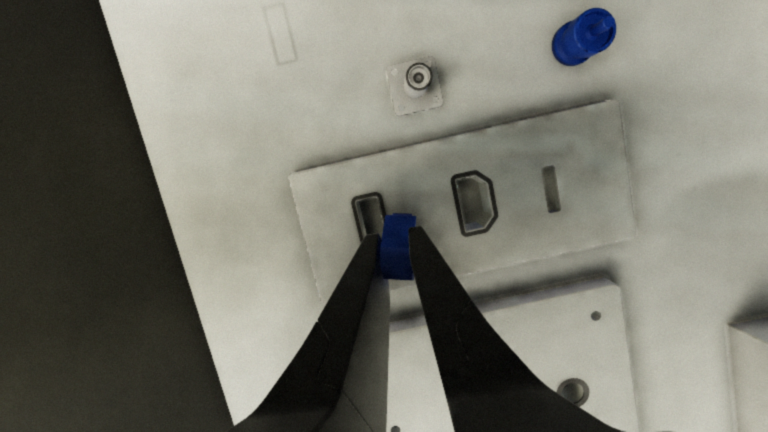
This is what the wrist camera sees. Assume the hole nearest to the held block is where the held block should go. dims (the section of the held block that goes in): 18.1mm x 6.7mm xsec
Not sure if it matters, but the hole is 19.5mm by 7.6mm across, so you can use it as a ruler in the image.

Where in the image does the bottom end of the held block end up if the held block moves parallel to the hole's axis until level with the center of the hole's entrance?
[401, 236]
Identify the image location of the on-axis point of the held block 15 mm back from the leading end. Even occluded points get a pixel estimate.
[399, 252]
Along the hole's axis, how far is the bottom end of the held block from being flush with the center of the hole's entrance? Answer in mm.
Hard to tell from nearly end-on: roughly 0 to 8 mm. A side view would help.
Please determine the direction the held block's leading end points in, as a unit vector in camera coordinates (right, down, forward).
[0.11, -0.22, 0.97]
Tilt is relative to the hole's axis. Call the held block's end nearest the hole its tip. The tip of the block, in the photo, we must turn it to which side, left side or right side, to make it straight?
left
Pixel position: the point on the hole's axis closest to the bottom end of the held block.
[372, 227]
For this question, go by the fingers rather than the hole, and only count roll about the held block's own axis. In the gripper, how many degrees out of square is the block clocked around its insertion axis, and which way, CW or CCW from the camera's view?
12° CW
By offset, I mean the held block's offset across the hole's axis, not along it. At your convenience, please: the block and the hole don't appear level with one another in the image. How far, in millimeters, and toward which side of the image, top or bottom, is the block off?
Toward the bottom, 4.0 mm
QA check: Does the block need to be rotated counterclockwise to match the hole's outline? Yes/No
Yes
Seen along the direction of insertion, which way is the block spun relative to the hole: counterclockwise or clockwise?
It's spun clockwise.
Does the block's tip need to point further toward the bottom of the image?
Yes
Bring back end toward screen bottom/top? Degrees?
Toward screen top, 4°
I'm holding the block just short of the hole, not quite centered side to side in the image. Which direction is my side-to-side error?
Rightward.
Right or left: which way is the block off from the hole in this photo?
It's off to the right.
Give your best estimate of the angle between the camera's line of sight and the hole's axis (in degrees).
10
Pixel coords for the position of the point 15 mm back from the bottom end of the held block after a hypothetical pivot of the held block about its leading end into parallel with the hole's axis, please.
[404, 248]
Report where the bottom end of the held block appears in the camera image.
[401, 238]
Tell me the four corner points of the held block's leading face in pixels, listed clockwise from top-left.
[392, 212], [412, 213], [410, 263], [391, 262]
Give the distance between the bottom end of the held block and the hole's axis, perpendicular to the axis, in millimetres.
11.0
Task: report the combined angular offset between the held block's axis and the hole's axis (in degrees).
8
